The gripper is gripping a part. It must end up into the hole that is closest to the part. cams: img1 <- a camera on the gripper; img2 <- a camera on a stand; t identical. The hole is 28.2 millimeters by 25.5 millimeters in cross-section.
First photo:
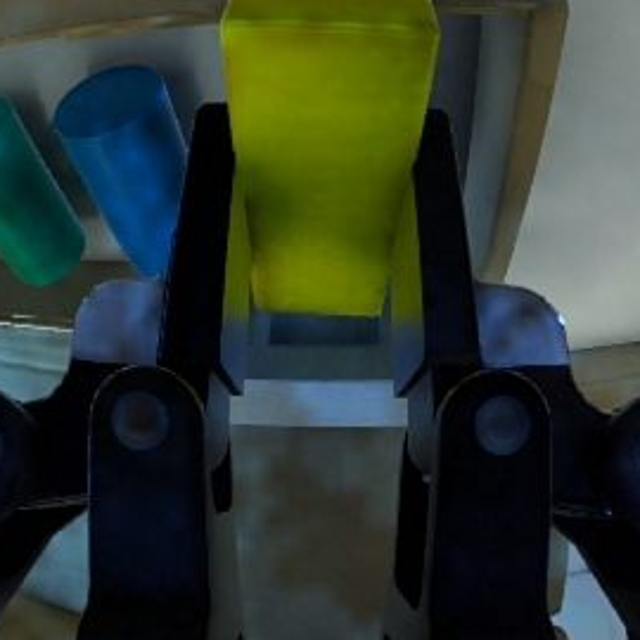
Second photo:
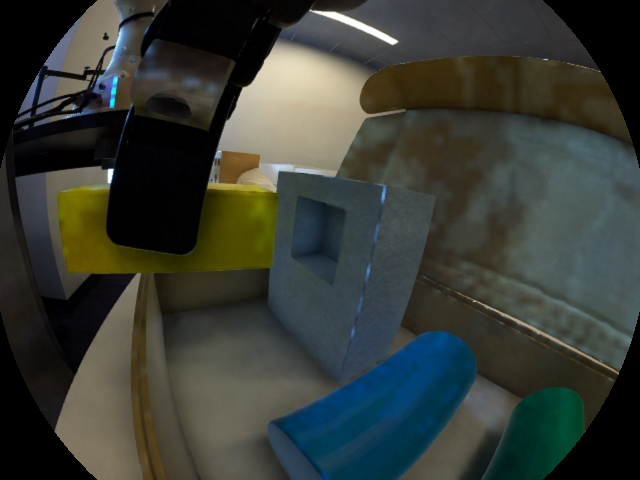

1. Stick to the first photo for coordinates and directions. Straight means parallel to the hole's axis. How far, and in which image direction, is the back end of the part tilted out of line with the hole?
6° to the right
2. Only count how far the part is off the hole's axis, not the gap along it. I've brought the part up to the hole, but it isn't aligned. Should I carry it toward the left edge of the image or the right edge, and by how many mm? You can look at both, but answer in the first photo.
The left edge, 0.9 mm
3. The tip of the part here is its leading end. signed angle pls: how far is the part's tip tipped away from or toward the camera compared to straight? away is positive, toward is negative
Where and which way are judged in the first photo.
+2°
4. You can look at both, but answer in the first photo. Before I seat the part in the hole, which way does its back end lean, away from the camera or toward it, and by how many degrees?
Toward the camera, by 2 degrees.
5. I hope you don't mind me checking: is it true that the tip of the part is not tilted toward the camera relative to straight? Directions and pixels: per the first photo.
Yes
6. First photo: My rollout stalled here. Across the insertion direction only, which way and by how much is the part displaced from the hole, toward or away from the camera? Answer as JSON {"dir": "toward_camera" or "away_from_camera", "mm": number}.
{"dir": "toward_camera", "mm": 5.4}
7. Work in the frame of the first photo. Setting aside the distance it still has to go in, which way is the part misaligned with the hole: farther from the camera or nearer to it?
Nearer
